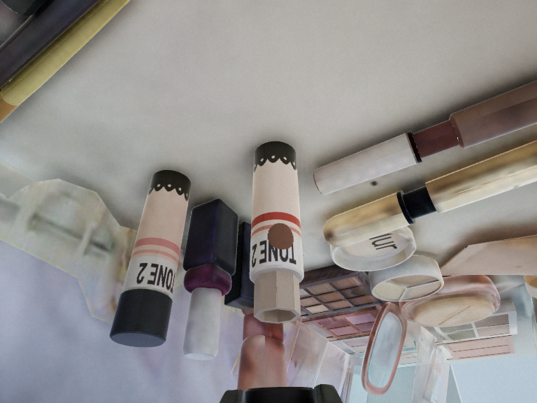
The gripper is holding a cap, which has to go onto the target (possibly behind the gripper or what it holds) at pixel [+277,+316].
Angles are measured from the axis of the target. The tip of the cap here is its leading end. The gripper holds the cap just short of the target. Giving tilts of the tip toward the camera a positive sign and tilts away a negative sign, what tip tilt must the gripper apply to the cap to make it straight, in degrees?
-6°

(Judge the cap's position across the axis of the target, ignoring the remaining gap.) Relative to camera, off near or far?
Near

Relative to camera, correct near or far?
Far

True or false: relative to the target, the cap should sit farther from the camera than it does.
True
